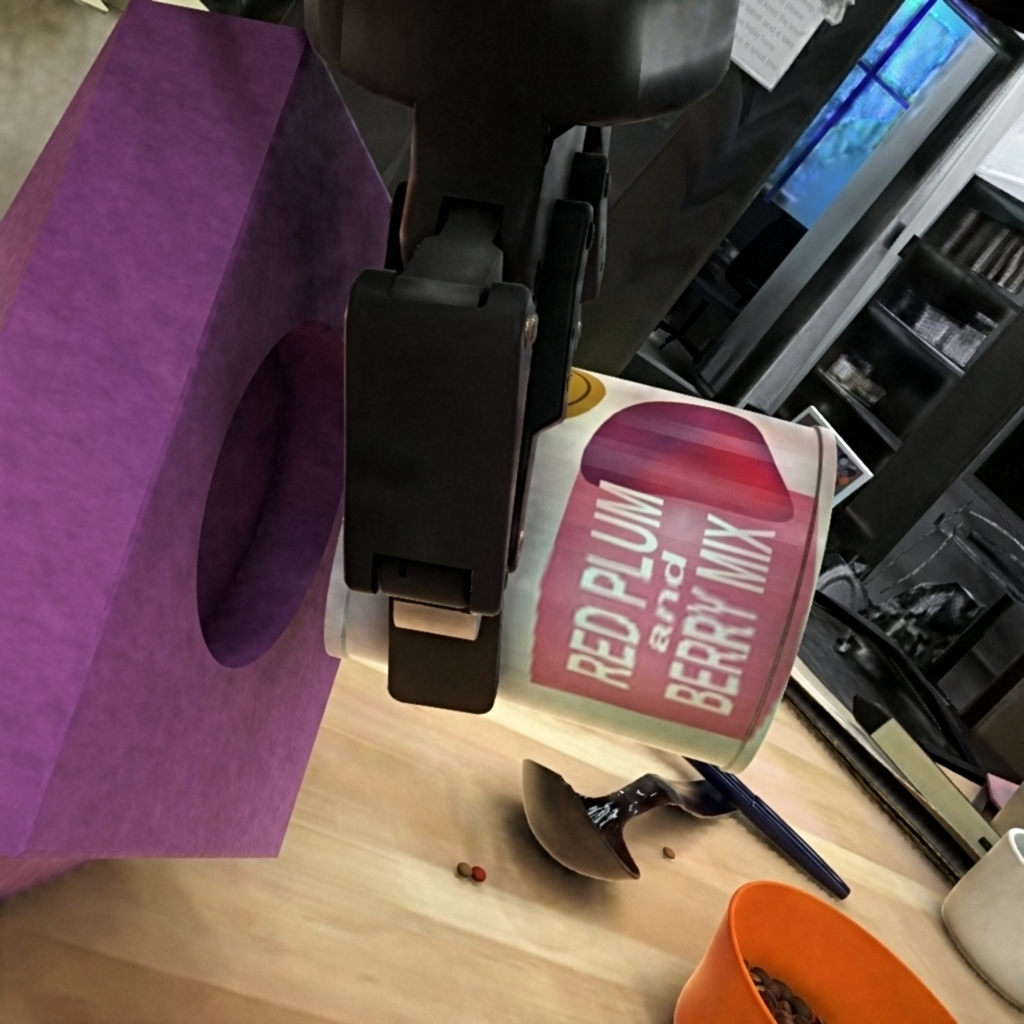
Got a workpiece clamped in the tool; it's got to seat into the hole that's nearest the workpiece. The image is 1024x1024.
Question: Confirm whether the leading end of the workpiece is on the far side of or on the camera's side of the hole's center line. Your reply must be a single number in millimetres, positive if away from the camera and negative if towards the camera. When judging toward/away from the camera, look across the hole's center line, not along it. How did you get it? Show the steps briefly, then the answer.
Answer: Leading end at (376, 488), hole at (282, 495)
Gap along the axis ≈ 16.9 mm
Pushed straight in, it lands at (306, 470)
Its miss has a component of 16.4 px away from the camera
Scale that way ≈ 1.6 px/mm
Offset = 16.4 / 1.6 = 10.2 mm
Answer: +10.2
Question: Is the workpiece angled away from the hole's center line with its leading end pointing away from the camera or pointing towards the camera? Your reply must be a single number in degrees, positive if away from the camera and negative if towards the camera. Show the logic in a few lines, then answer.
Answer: If it were straight, the workpiece would be seen about 73° from end-on
It's seen about 82° from end-on
Its tail end leans 82 - 73 = 9° away from the camera, so its leading end points towards the camera
Answer: -9
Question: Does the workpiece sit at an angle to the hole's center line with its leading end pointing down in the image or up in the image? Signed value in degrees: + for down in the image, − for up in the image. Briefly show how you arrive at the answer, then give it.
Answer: Leading end at (376, 488)
50 mm back along its center line: (596, 548)
If it were straight, that would be at (594, 545)
The difference has a component of 2.6 px down in the image
At about 4.63 px/mm, that's 2.6 / 4.63 = 0.6 mm
Its tail end leans asin(0.6 / 50) = 1° that way, so its leading end points up in the image
Answer: -1
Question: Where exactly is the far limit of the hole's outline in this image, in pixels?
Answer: (338, 508)
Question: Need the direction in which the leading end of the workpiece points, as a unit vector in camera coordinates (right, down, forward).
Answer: [-0.96, -0.26, 0.05]
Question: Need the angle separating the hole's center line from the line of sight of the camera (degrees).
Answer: 69°
